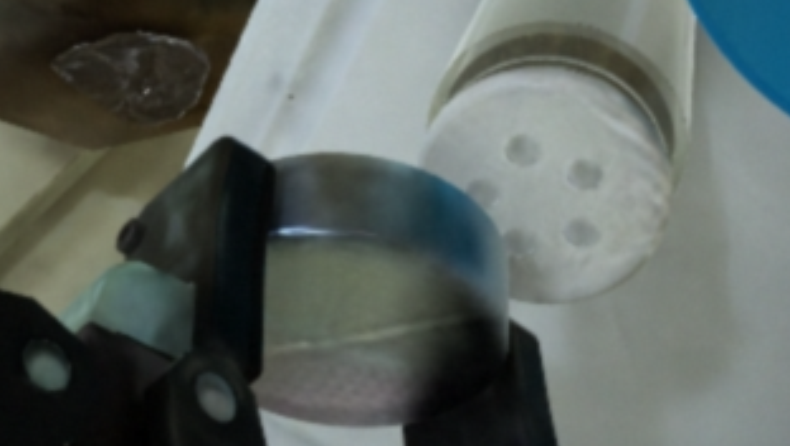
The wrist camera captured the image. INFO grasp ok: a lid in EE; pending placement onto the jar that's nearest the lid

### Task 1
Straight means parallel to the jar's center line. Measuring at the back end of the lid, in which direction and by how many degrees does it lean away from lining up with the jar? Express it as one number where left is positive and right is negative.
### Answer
-15°
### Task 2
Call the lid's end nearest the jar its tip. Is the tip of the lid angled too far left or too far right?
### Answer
Too far left
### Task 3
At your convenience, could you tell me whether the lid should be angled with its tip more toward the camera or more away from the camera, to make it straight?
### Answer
Away
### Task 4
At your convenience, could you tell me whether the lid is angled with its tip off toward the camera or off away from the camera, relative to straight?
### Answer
Toward
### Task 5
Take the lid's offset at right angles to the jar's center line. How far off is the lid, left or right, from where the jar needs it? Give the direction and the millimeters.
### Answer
22 mm left
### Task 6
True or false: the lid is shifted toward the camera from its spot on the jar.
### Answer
False
